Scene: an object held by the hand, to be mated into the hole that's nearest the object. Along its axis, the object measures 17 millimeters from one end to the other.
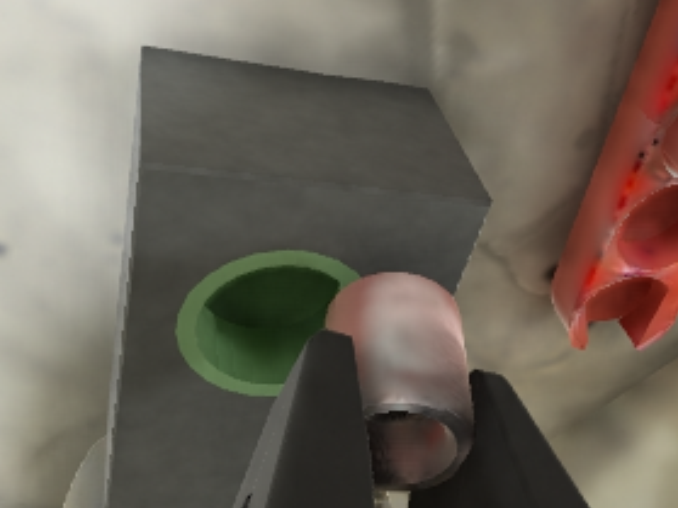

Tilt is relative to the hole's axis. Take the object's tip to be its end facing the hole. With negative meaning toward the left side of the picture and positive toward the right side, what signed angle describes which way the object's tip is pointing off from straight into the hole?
+10°
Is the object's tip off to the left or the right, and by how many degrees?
The right, 10°
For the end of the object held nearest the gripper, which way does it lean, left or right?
left
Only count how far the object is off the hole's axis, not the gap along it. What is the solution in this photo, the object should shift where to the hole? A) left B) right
A
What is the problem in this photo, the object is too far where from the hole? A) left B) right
B
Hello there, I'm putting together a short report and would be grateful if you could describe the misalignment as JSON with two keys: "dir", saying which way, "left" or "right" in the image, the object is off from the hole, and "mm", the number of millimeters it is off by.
{"dir": "right", "mm": 12.0}
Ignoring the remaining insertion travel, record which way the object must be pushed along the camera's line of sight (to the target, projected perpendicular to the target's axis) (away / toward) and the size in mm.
Away, 2.8 mm
